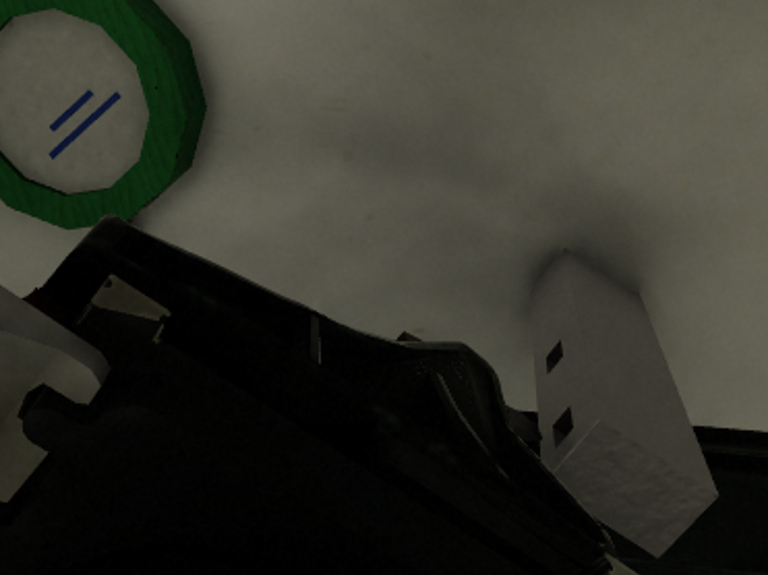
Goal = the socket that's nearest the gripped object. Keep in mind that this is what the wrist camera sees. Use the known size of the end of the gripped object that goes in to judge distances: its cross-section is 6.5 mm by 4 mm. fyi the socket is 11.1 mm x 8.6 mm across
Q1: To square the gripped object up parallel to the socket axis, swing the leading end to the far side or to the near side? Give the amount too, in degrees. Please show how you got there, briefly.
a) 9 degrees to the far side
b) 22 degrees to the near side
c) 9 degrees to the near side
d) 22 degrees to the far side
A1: If it were straight, the gripped object would be seen about 69° from end-on
It's seen about 47° from end-on
Its rear end leans 69 - 47 = 22° to the near side, so its leading end points to the far side
=> b

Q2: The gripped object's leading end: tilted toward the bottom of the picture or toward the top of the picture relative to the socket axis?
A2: Up

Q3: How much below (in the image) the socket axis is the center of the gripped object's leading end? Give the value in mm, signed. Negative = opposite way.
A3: +5.4
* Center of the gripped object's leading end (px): [539, 435]
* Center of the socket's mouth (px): [562, 426]
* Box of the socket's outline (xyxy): [552, 404, 573, 449]
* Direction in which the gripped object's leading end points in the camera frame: [0.77, 0.49, 0.40]
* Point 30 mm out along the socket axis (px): [474, 369]
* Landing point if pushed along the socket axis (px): [548, 440]
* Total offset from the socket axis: 6.8 mm
